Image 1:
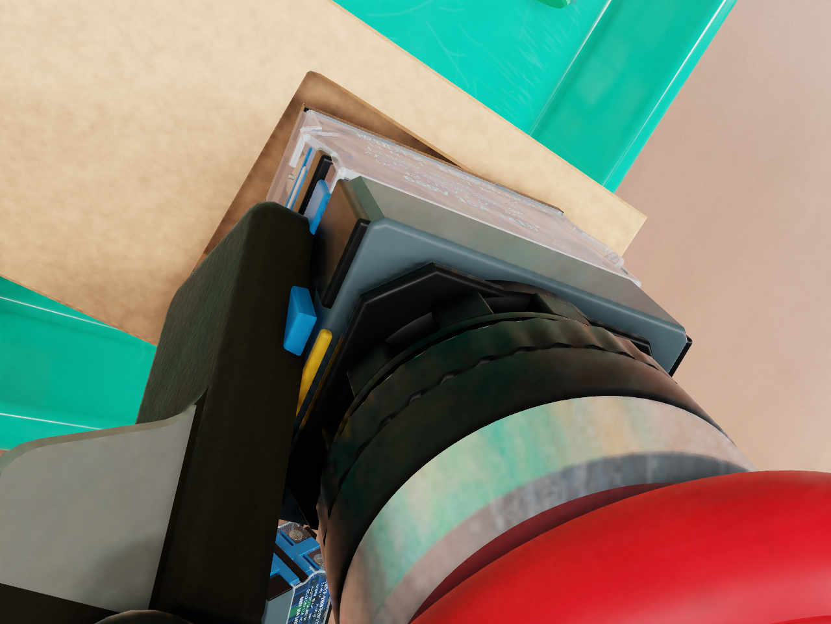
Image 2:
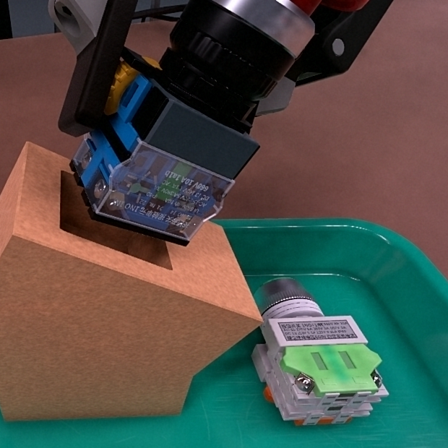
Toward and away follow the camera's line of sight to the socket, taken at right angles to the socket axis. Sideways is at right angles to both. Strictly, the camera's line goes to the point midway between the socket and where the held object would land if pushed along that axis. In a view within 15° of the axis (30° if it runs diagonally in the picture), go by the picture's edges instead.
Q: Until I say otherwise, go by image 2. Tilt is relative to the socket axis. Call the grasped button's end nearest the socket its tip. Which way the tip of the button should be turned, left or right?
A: It should be turned to the left.

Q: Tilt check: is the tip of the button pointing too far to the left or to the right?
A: right

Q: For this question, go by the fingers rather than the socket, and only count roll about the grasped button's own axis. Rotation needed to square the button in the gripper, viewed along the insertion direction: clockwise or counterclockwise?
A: Clockwise

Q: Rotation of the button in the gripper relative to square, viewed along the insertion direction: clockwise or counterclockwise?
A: Counterclockwise

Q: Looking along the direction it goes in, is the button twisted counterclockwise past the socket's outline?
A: Yes.

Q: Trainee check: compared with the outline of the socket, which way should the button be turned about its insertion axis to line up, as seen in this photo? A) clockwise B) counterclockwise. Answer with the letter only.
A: A

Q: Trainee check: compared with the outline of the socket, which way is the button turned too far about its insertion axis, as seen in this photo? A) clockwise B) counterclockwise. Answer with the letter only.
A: B

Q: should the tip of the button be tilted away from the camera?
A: yes

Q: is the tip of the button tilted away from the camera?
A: no

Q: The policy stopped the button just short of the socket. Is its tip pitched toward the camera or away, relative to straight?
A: Its tip is pitched toward the camera.
